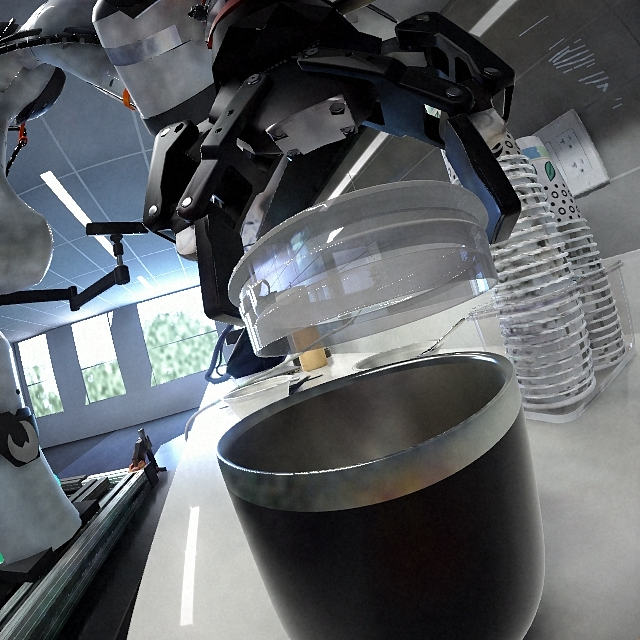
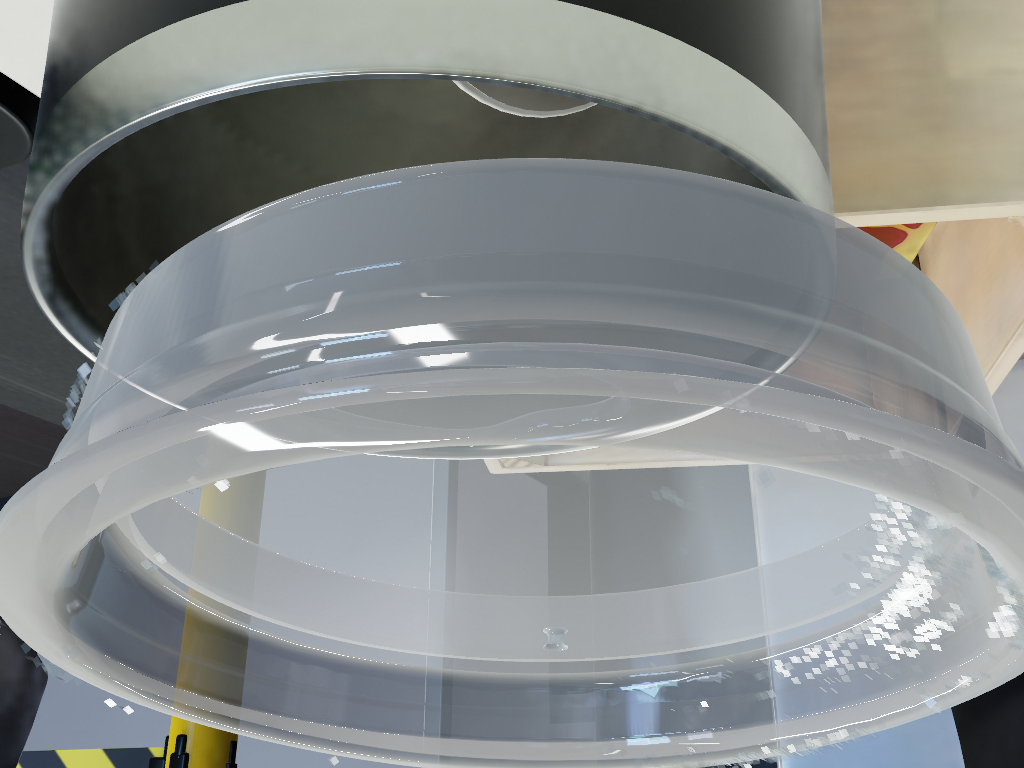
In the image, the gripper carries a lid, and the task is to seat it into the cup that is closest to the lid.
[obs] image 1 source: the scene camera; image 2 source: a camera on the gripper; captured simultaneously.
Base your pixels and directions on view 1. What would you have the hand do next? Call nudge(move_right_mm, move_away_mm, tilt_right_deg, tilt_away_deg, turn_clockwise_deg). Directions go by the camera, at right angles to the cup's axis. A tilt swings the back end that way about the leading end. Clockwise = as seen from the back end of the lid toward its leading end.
nudge(-9.9, -9.8, 0, -8, 0)
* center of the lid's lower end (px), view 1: [378, 324]
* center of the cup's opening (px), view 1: [361, 398]
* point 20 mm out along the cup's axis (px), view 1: [339, 324]
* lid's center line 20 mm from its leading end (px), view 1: [357, 260]
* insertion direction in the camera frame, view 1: [0.28, 0.96, -0.02]
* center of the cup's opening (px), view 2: [438, 330]
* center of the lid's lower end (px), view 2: [528, 450]
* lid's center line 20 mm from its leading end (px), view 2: [527, 685]
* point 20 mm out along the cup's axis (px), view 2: [430, 520]
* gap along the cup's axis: 16.8 mm
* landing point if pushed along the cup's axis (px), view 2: [528, 279]
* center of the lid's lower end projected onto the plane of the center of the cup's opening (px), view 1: [393, 380]

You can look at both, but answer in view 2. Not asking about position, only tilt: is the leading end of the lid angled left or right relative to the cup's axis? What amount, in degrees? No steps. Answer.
right, 1°

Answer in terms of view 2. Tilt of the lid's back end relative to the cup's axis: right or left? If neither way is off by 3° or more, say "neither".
neither
